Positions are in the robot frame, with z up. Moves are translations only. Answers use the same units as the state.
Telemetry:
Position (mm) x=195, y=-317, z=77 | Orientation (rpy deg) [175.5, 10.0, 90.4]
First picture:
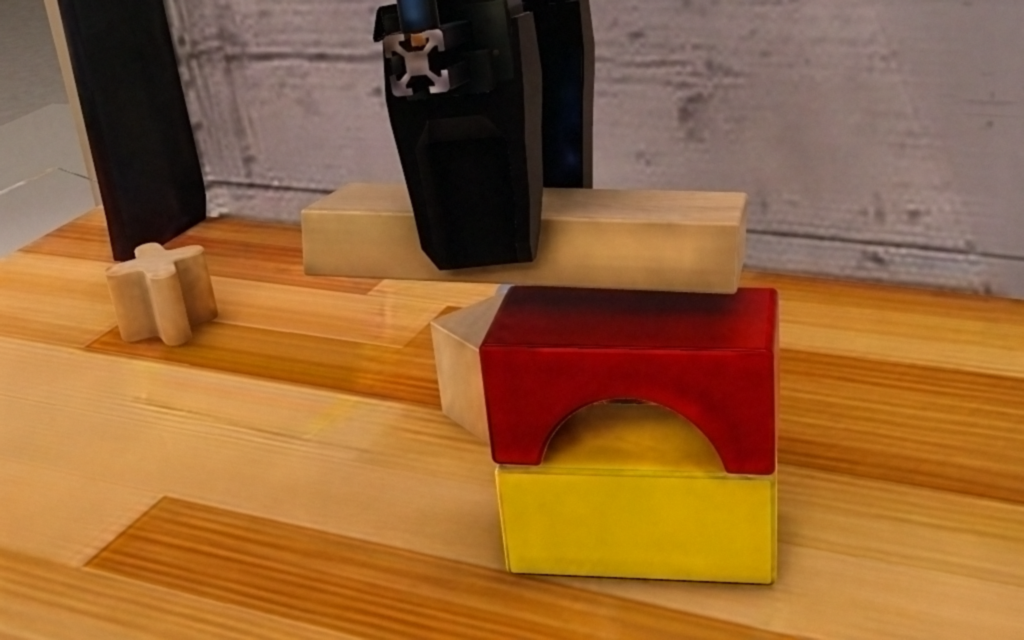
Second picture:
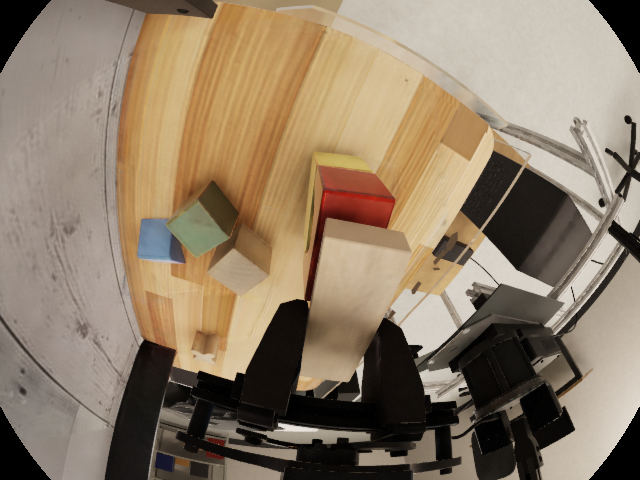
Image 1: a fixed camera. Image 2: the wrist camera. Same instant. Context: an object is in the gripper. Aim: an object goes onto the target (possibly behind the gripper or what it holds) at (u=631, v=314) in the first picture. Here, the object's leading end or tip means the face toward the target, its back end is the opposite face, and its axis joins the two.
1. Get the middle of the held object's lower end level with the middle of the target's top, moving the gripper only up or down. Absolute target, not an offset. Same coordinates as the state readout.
x=195, y=-317, z=66
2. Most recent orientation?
[175.5, 10.0, 90.4]
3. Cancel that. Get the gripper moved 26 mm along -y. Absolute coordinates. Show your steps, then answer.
Now at x=195, y=-317, z=77
Move by x=0, y=-26, z=0
x: 195 + 0 = 195
y: -317 - 26 = -343
z: 77 + 0 = 77
Final answer: x=195, y=-343, z=77
